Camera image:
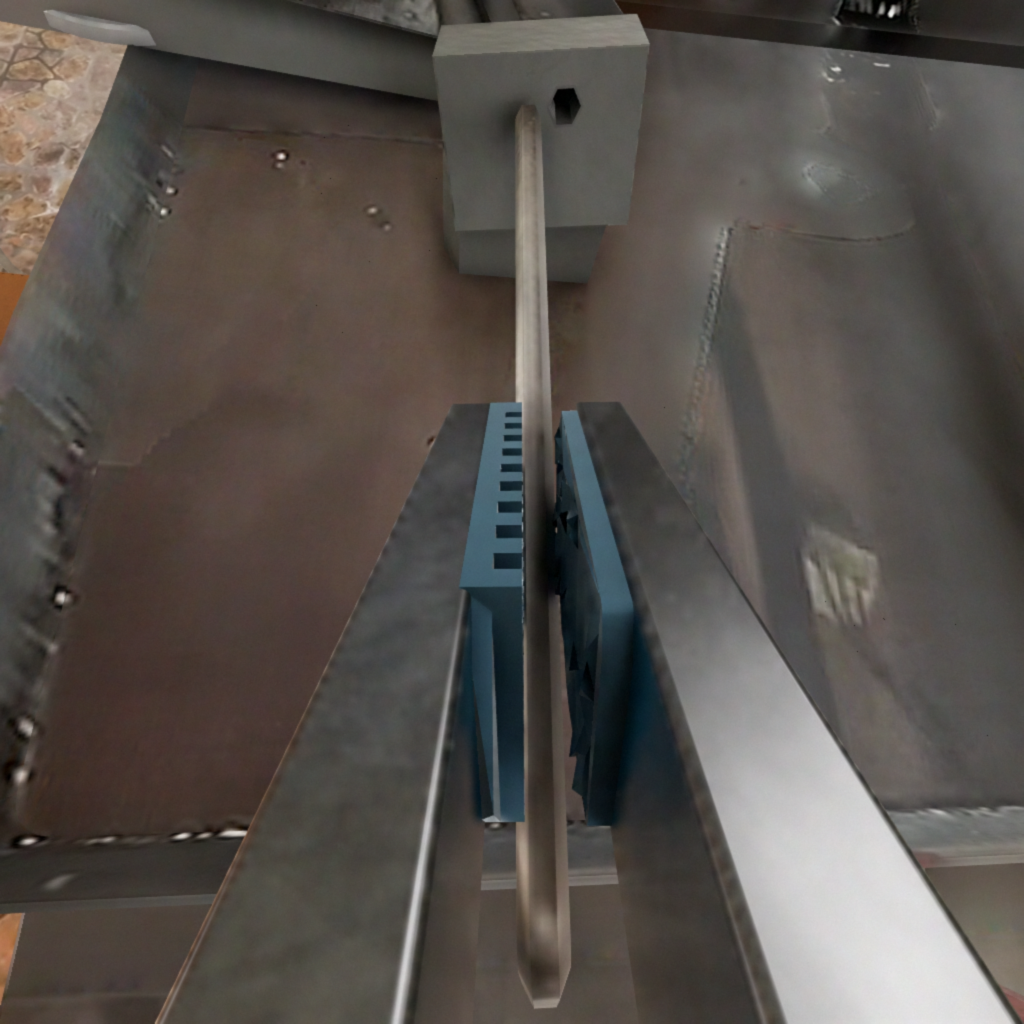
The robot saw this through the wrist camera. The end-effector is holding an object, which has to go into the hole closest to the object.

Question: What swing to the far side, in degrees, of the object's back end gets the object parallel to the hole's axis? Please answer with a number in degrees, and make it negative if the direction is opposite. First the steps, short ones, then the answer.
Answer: If it were straight, the object would be seen about 19° from end-on
It's seen about 28° from end-on
Its back end leans 28 - 19 = 9° to the far side, so its leading end points to the near side
=> -9
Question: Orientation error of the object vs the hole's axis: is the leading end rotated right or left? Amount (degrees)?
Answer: right, 1°
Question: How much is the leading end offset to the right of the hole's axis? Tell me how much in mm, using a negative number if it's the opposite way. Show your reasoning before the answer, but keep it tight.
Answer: Leading end at [528, 117], hole at [564, 106]
Gap along the axis ≈ 4.1 mm
Pushed straight in, it lands at [528, 110]
Its miss has a component of 37.2 px left
Scale that way ≈ 4.51 px/mm
Offset = 37.2 / 4.51 = 8.2 mm
=> -8.2
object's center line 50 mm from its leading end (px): [531, 278]
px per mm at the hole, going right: 4.5
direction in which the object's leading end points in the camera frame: [0.00, -0.90, 0.45]
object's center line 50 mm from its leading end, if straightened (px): [529, 235]
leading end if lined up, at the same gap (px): [565, 113]
